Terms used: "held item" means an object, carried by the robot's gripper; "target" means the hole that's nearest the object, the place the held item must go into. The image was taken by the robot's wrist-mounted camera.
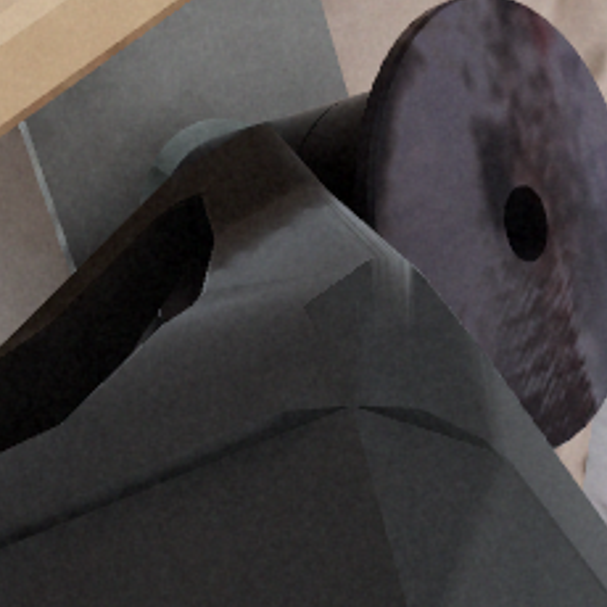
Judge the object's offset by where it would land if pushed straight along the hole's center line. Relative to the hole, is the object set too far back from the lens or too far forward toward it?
Too far forward toward the lens, 6 mm.

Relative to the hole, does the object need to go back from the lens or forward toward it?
Back from the lens, 6 mm.

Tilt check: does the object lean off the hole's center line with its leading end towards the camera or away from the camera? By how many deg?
4° away

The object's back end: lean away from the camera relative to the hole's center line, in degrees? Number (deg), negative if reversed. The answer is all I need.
-4

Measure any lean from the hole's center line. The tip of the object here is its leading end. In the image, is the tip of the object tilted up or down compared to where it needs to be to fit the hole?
up

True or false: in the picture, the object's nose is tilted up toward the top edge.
True

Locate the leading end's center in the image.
[249, 261]

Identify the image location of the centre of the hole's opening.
[241, 246]

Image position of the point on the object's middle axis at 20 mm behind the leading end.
[357, 247]

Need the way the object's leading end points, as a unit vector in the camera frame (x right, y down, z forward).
[-0.66, 0.07, 0.74]

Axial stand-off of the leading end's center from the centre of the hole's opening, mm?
7 mm

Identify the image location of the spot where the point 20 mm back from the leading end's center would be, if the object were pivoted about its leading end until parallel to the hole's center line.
[363, 240]

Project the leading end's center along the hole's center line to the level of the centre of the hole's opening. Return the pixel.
[216, 267]
